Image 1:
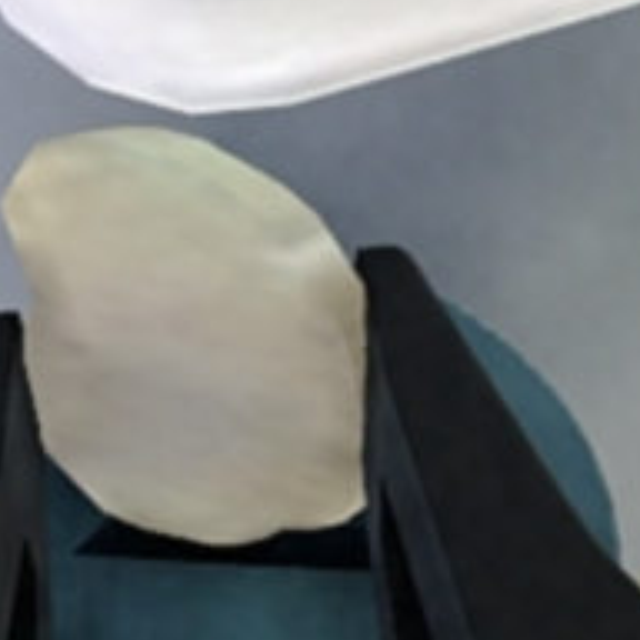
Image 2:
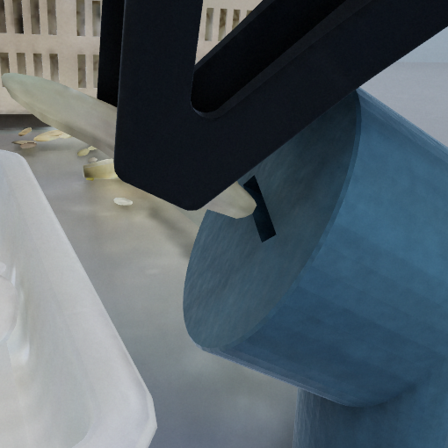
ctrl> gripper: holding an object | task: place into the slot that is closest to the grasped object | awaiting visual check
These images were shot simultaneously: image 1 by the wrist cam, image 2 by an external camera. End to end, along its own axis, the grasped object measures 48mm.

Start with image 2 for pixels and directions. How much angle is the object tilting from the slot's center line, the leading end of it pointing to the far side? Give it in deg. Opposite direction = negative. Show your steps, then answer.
Leading end at x=252, y=204
30 mm back along its center line: x=109, y=132
If it were straight, that would be at x=108, y=128
The difference has a component of 2.1 px to the near side
At about 0.77 px/mm, that's 2.1 / 0.77 = 2.7 mm
Its back end leans asin(2.7 / 30) = 5° that way, so its leading end points to the far side
=> 5
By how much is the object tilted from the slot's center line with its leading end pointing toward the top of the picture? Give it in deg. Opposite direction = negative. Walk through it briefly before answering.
Leading end at x=252, y=204
30 mm back along its center line: x=109, y=132
If it were straight, that would be at x=108, y=128
The difference has a component of 3.0 px toward the bottom of the picture
At about 5.88 px/mm, that's 3.0 / 5.88 = 0.5 mm
Its back end leans asin(0.5 / 30) = 1° that way, so its leading end points toward the top of the picture
=> 1
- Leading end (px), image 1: x=244, y=534
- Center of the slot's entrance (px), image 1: x=245, y=542
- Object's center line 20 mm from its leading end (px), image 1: x=202, y=395
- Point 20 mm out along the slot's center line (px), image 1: x=229, y=403
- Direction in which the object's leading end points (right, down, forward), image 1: [0.15, 0.58, 0.80]
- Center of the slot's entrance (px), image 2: x=258, y=207
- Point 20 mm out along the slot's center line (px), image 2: x=166, y=158
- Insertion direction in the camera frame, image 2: [0.81, 0.41, 0.43]
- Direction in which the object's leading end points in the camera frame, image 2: [0.78, 0.37, 0.51]
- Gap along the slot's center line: 1.3 mm
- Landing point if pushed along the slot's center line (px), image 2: x=258, y=207
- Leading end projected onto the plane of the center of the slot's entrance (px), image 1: x=245, y=542
